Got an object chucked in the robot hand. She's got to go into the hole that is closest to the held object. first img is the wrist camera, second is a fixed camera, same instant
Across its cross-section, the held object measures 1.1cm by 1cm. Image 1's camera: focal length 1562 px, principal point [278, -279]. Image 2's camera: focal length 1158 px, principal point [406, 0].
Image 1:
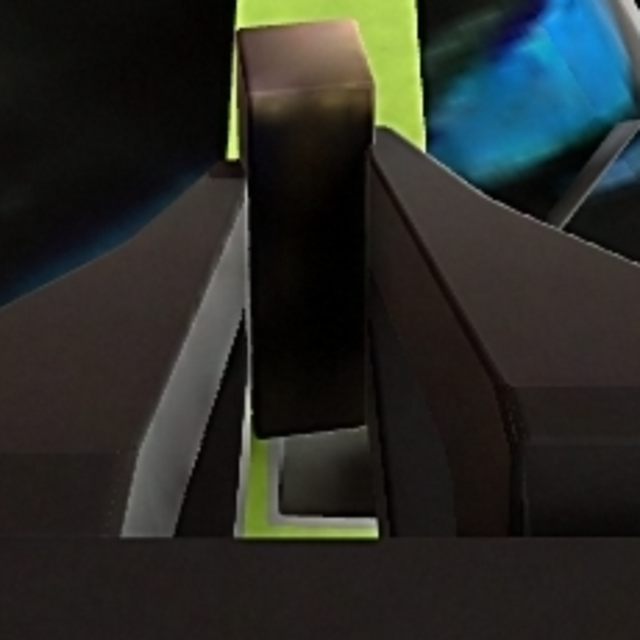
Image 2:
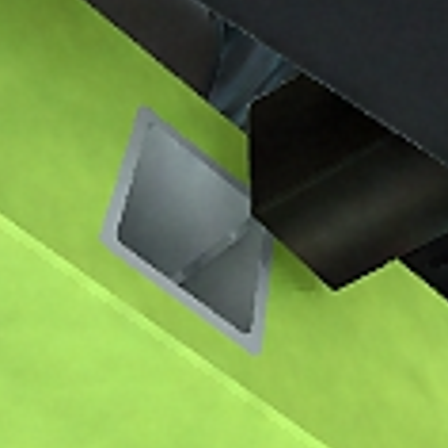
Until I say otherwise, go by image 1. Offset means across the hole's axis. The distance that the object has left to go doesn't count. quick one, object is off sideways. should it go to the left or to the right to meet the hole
to the right
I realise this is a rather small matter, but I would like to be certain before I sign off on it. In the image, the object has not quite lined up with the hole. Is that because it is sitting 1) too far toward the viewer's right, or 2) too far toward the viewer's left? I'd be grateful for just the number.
2
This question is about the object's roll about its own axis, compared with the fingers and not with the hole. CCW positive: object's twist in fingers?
+8.1°
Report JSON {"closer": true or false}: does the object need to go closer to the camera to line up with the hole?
{"closer": true}
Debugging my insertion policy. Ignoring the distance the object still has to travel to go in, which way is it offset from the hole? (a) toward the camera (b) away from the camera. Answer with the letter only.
b
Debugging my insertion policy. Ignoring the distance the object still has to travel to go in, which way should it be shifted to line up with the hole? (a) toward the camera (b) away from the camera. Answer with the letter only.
a
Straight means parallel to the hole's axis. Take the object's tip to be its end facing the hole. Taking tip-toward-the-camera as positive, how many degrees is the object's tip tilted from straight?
9.8 degrees
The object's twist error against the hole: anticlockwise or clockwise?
The twist error is anticlockwise.
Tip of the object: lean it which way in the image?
Left
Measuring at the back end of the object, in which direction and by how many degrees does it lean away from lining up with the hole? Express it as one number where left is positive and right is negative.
+2.3°
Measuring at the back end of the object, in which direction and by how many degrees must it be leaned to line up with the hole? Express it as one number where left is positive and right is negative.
-2.3°
